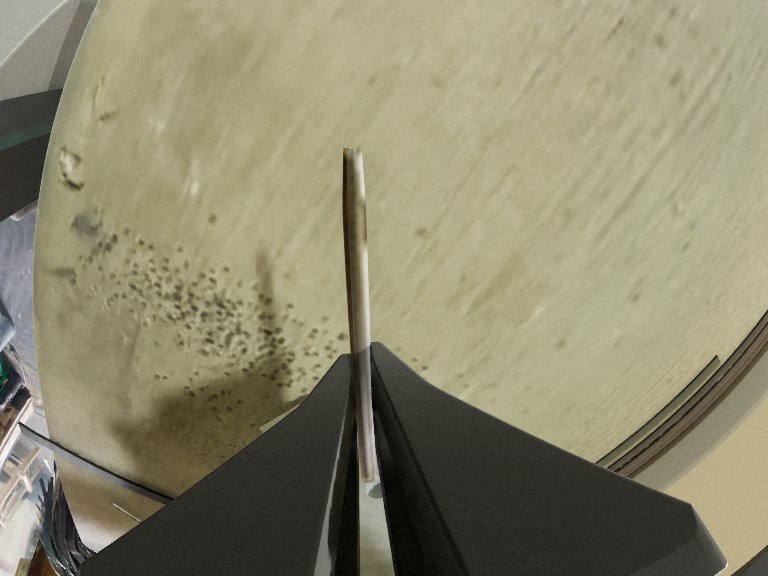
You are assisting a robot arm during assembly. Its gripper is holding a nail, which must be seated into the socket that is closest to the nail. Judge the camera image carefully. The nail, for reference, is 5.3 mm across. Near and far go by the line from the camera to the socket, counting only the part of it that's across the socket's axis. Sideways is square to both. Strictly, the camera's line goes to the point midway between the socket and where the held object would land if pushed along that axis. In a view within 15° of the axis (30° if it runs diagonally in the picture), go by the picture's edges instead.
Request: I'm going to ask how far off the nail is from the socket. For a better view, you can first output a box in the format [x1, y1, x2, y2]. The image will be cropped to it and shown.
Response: [310, 380, 440, 510]
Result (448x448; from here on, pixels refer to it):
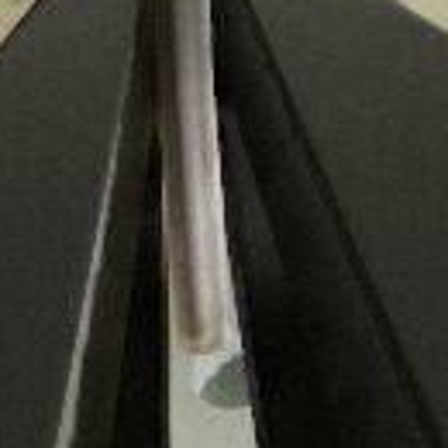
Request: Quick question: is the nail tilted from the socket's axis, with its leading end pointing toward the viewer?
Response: yes
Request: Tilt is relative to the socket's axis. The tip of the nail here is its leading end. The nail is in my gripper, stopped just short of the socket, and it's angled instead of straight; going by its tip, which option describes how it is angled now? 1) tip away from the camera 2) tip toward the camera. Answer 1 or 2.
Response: 2
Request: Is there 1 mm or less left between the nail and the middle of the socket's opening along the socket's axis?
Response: no
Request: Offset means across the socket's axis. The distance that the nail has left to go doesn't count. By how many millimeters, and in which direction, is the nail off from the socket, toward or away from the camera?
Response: 3.1 mm toward the camera
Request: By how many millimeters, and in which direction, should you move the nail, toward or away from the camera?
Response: 3.1 mm away from the camera
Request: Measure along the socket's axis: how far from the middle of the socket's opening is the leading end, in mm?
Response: 13.8 mm
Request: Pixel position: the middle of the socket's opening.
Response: (234,369)
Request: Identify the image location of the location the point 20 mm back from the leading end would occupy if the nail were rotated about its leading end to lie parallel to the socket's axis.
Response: (138,230)
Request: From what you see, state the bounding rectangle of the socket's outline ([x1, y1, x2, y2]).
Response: [191, 332, 278, 408]
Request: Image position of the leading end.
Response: (202,339)
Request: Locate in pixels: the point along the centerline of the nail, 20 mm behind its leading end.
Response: (192,199)
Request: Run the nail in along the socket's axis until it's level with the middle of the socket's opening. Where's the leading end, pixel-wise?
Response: (238,397)
